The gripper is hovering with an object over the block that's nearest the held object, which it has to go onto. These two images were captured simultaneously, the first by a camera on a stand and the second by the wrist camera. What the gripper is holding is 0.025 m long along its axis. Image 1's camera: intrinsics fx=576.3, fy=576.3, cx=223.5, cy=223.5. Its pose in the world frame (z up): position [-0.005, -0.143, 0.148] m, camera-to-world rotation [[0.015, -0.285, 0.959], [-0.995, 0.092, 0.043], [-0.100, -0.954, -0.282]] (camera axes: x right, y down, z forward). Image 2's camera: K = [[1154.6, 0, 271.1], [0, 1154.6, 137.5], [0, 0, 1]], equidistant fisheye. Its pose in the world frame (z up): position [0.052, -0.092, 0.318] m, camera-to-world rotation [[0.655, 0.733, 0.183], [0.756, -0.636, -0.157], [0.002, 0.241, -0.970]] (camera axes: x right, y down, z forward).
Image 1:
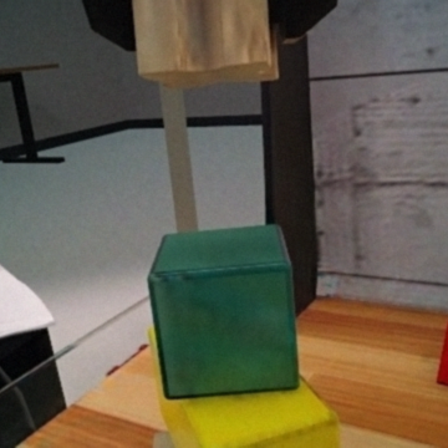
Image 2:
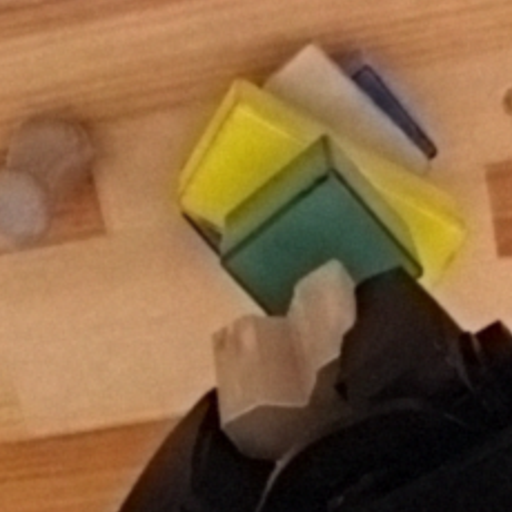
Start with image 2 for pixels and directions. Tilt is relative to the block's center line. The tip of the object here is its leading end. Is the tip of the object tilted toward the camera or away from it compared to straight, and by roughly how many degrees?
Toward the camera, 9°
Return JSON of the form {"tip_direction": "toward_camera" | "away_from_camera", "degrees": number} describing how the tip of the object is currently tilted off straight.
{"tip_direction": "toward_camera", "degrees": 9}
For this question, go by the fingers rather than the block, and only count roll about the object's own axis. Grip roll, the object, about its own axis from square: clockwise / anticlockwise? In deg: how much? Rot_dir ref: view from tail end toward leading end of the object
8° clockwise
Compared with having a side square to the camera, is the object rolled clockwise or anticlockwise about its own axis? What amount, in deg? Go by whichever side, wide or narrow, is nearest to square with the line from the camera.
21° anticlockwise
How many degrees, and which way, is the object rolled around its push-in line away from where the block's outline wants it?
8° clockwise.
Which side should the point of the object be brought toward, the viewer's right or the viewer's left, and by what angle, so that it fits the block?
The viewer's right, 5°
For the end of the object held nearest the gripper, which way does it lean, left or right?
right
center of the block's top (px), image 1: (219, 246)
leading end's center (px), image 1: (214, 77)
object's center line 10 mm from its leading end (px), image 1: (210, 27)
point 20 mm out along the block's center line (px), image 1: (210, 158)
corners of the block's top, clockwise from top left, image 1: (162, 232), (280, 221), (291, 262), (145, 275)
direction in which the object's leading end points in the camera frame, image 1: [0.07, 0.99, 0.11]
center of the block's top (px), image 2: (322, 269)
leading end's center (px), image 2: (311, 348)
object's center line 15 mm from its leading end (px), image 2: (324, 400)
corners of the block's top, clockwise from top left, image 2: (216, 263), (333, 167), (427, 274), (312, 365)
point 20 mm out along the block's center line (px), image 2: (327, 308)
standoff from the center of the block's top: 36.7 mm
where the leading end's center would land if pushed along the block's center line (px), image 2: (304, 270)
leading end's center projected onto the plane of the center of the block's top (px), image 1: (231, 248)
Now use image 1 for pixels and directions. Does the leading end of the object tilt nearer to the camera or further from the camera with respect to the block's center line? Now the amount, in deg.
10° nearer
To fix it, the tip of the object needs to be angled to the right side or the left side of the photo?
It needs to be angled to the right side.
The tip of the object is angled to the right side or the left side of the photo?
It is angled to the left side.
